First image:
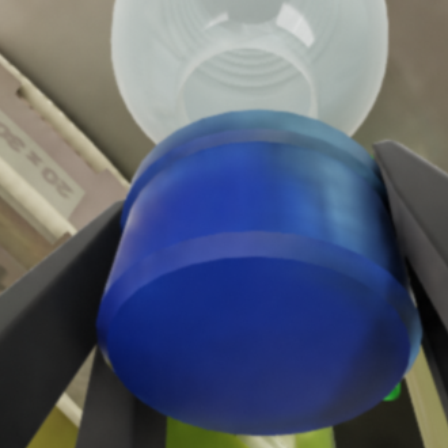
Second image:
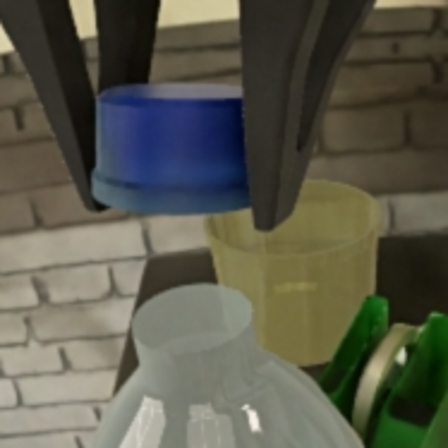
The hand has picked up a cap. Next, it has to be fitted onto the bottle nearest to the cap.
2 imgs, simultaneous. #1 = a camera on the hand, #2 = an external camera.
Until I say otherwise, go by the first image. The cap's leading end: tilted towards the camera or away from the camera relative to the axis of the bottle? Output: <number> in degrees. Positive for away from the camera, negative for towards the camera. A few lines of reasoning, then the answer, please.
If it were straight, the cap would be seen about 32° from end-on
It's seen about 44° from end-on
Its back end leans 44 - 32 = 12° away from the camera, so its leading end points towards the camera
So: -12
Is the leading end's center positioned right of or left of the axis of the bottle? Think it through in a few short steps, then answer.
Leading end at [258, 221], bottle at [246, 118]
Gap along the axis ≈ 26.5 mm
Pushed straight on, it lands at [256, 144]
Its miss has a component of 10.4 px right
Scale that way ≈ 5.46 px/mm
Offset = 10.4 / 5.46 = 1.9 mm
So: Right
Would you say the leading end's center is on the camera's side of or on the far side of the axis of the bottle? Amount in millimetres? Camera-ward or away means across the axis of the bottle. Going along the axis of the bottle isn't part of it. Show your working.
The first image: leading end at [258, 221], bottle at [246, 118]
The second image: leading end at [181, 190], bottle at [191, 316]
Let g be the gap along the axis, d the offset away from the first image's camera, and s the offset to the right in the first image
s ≈ 1.9 mm
In the first image it looks 13.8 mm out along the axis: 0.34 g + 0.94 d - 0.03 s = 13.8
In the second image it looks 24.9 mm out along the axis: 0.84 g + 0.38 d + 0.39 s = 24.9
Solving: g = 26.4 mm, d = 5.2 mm
So: Far side, 5.2 mm
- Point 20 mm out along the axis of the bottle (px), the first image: [245, 166]
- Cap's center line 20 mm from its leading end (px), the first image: [257, 360]
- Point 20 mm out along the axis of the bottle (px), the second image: [177, 231]
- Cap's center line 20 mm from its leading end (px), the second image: [183, 90]
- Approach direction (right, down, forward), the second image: [0.07, 0.82, 0.56]
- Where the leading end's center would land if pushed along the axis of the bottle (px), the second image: [199, 302]
